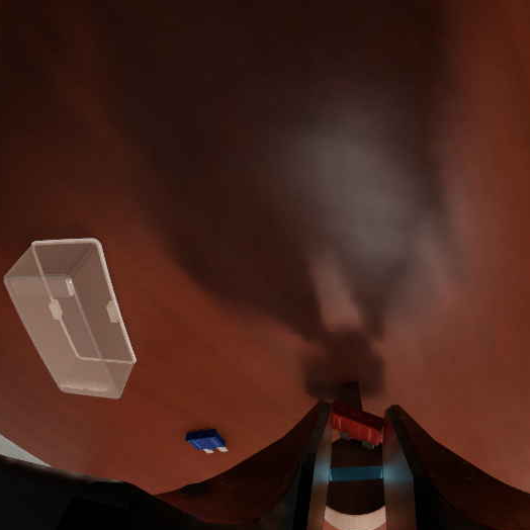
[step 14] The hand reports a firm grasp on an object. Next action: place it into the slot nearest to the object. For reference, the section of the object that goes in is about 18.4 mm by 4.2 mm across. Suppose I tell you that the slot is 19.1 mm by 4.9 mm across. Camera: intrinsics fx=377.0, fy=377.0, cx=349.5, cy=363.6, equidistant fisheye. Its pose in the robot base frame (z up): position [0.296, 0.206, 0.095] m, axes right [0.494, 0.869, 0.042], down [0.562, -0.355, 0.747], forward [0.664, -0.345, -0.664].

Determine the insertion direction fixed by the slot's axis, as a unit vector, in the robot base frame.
[0.88, -0.47, 0.00]
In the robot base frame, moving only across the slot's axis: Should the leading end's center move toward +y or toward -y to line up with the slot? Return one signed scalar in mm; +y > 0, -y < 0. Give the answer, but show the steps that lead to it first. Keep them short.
Move to the right ≈ -0.5 mm, along [0.47, 0.88, 0.02]
Move away from the viewer ≈ -12.9 mm, along [0.01, 0.02, -1.00]
y: -0.5 × 0.88 + -12.9 × 0.02 = -0.7 mm
Answer: -0.7
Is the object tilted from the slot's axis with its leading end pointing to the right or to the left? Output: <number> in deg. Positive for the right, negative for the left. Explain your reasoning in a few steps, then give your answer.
Leading end at [356, 442]
10 mm back along its center line: [356, 429]
If it were straight, that would be at [355, 429]
The difference has a component of 0.5 px to the right
At about 2.79 px/mm, that's 0.5 / 2.79 = 0.2 mm
Its tail end leans asin(0.2 / 10) = 1° that way, so its leading end points to the left
Answer: -1
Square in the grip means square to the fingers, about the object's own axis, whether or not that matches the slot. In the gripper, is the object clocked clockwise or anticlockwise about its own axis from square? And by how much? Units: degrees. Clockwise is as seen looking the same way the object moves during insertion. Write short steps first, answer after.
Across its leading end, its midline runs from [339, 436] to [373, 449]
Square in the fingers, that would run from [337, 442] to [374, 443]
So it's rolled about 23° clockwise
Answer: Clockwise, 23°
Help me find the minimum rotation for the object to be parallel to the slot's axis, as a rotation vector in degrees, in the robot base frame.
[0, 0, 1]
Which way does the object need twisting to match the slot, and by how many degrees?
Counterclockwise, 28°
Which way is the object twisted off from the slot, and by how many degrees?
Clockwise, 28°
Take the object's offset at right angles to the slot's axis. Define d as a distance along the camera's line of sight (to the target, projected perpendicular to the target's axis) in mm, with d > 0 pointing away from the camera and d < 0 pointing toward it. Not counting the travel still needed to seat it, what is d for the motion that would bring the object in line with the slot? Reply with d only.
-12.9
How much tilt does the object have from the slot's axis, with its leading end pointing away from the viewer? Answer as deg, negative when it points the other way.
1
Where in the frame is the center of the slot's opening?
[355, 473]
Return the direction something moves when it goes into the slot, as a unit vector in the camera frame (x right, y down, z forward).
[0.03, 0.66, 0.75]
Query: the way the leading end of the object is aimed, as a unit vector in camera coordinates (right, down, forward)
[0.01, 0.66, 0.75]
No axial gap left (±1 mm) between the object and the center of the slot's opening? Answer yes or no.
Yes
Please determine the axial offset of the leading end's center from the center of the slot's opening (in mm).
0.3 mm
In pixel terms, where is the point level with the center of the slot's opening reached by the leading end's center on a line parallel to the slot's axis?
[356, 443]
